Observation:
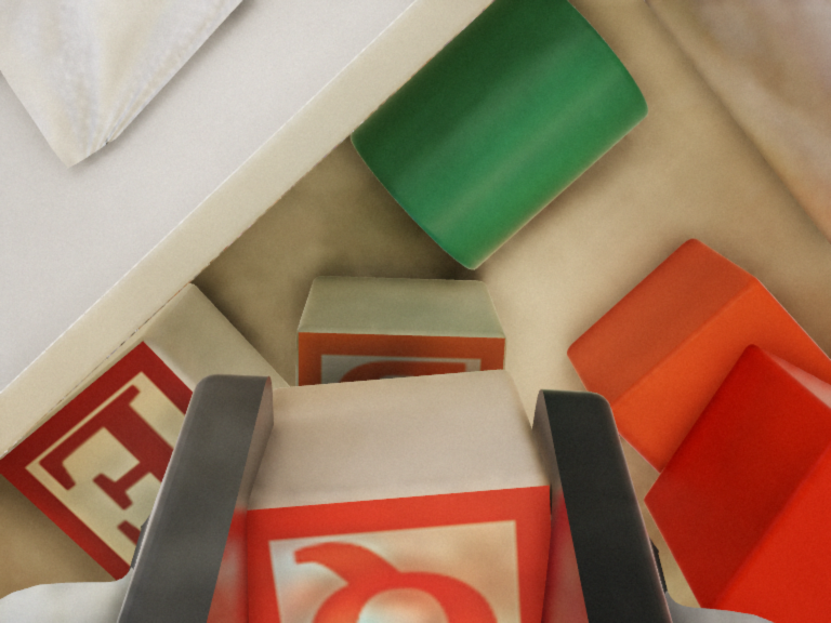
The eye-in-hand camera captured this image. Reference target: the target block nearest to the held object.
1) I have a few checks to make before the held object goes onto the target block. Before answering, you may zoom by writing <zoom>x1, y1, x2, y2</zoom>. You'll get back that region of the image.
<zoom>80, 173, 530, 623</zoom>
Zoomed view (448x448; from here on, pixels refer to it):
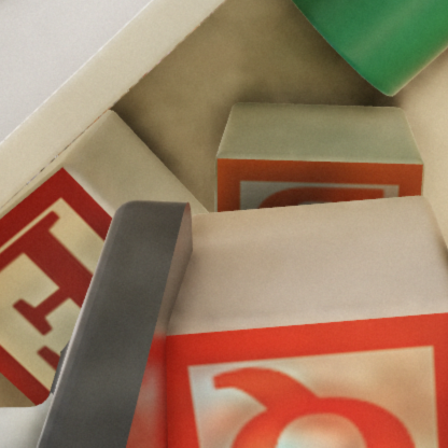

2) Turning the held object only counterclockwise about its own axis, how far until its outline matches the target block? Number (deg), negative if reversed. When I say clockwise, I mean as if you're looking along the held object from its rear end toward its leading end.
-7

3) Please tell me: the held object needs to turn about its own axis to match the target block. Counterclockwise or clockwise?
clockwise

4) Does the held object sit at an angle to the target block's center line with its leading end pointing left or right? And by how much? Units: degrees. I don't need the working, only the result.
0°

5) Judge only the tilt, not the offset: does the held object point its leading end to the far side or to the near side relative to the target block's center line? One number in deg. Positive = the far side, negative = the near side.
0

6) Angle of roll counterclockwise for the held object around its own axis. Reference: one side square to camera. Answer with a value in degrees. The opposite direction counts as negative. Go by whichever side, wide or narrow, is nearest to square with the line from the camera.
4

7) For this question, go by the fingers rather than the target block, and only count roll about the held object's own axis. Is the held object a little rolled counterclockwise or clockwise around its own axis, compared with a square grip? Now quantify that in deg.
counterclockwise, 7°
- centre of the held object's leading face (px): (318, 312)
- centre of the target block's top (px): (317, 255)
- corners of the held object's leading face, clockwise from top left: (186, 211), (430, 190), (441, 405), (215, 424)
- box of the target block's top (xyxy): [213, 154, 427, 349]
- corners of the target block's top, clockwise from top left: (213, 154), (427, 160), (413, 349), (213, 344)
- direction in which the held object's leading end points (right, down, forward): [-0.02, -0.29, 0.96]
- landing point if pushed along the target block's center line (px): (317, 257)
